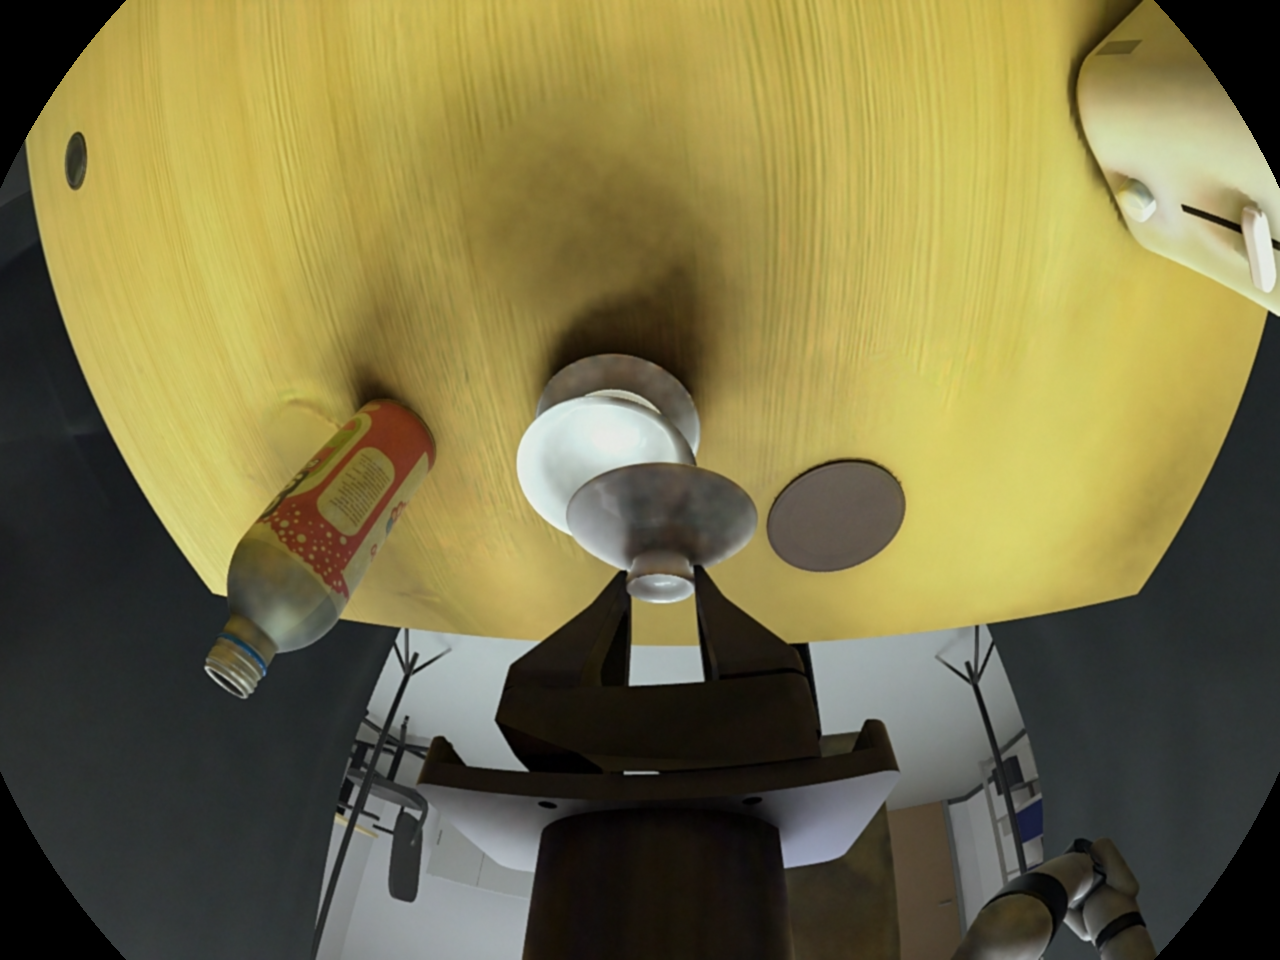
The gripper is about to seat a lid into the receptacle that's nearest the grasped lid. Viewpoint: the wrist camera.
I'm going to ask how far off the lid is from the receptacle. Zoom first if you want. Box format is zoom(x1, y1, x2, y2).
zoom(400, 230, 850, 680)
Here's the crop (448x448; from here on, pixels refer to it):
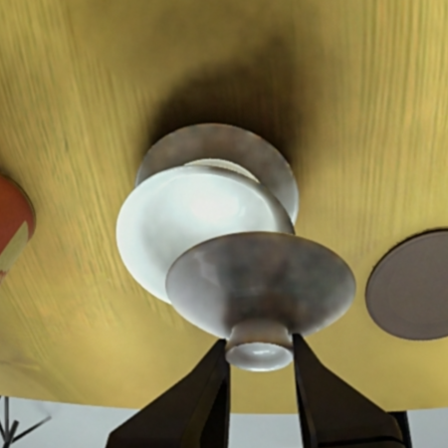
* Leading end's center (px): (260, 291)
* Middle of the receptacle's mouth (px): (205, 247)
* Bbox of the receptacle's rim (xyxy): [123, 171, 290, 308]
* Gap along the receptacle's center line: 42 mm
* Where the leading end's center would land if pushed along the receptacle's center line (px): (265, 230)

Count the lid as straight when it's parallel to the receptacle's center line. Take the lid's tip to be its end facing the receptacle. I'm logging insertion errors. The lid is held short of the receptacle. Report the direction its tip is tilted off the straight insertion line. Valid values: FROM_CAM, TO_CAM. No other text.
TO_CAM

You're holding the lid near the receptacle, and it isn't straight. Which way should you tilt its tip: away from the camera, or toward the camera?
away

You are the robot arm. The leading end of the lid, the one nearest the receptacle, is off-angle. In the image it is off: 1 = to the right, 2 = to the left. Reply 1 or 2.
2

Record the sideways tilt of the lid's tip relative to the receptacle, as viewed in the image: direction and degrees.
Left, 4.0°

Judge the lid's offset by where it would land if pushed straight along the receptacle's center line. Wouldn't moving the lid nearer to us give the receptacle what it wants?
No

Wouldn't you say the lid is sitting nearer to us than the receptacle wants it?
Yes
